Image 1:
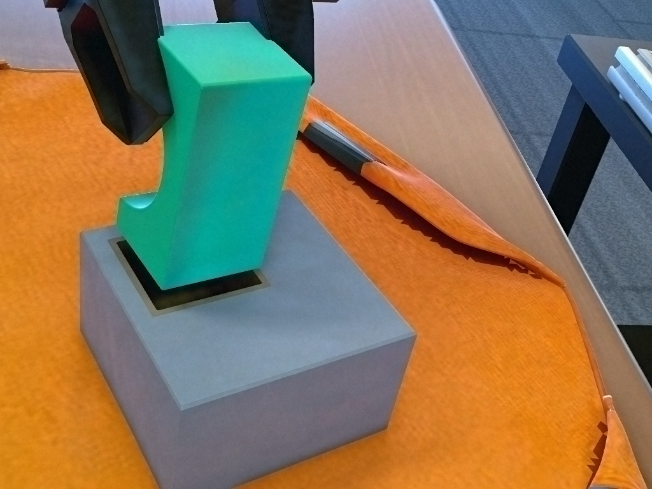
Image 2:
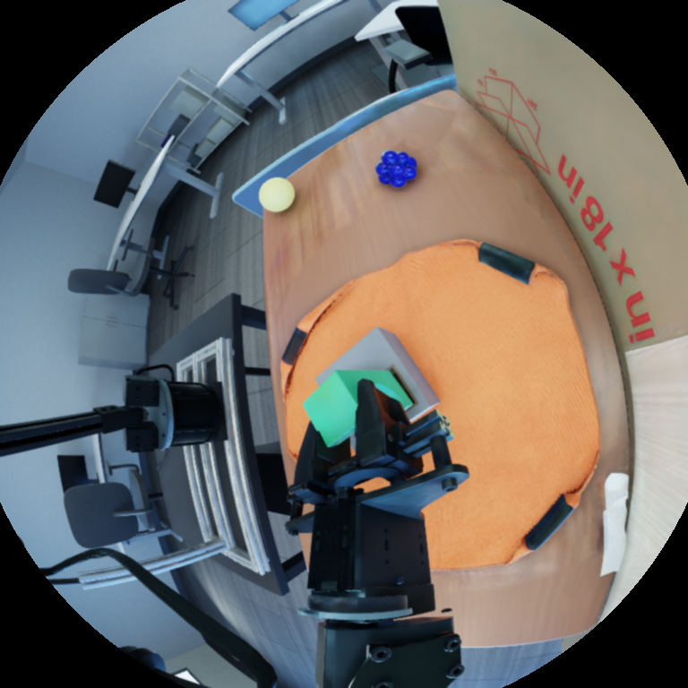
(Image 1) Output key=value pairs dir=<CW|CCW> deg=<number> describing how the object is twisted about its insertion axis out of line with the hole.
dir=CCW deg=4
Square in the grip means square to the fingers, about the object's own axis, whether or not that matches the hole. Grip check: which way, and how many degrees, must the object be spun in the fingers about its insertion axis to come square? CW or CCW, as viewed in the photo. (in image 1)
CW 6°
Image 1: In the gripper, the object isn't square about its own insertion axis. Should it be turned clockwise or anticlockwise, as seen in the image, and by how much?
clockwise, 6°
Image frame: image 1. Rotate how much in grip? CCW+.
-6°
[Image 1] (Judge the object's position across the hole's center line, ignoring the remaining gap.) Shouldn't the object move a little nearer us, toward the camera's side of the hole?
Yes
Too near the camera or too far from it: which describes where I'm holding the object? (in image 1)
Too far from it.
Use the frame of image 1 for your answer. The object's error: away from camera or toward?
Away from the camera.
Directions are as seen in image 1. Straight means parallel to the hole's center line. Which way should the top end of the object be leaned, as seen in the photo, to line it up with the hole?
Left
